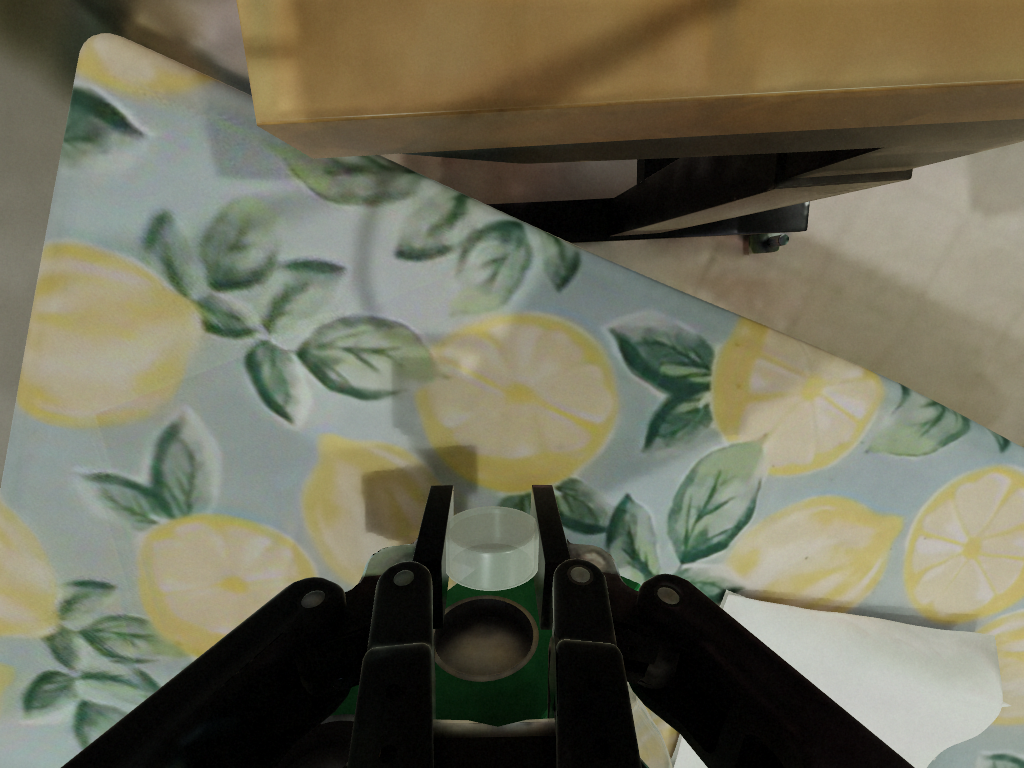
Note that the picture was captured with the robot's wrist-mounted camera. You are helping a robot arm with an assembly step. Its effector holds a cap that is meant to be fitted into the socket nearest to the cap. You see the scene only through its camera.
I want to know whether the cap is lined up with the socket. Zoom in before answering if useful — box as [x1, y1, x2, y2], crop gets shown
[400, 470, 660, 730]
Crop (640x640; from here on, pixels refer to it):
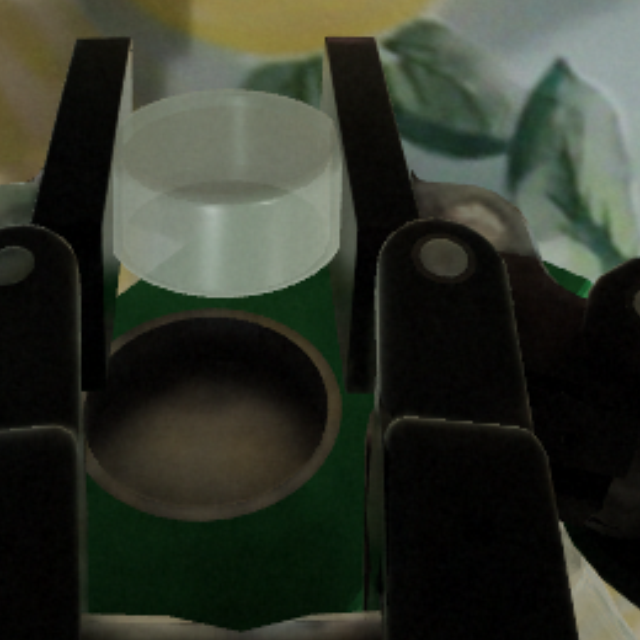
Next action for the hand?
Swing the cap's tail end 5 degrees to the near side, pivoting on its leading end. Shift the cap 2.6 mm left and 4.1 mm to the far side. Then guide it straight in.
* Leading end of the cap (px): x=226, y=231
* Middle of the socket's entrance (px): x=206, y=402
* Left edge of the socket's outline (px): x=83, y=406
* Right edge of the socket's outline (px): x=327, y=397
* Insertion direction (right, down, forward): [-0.01, 0.97, 0.24]
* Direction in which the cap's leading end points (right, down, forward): [-0.01, 0.99, 0.14]
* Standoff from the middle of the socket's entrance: 27.6 mm
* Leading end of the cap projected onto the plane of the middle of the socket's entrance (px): x=227, y=427
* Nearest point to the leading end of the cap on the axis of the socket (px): x=204, y=211
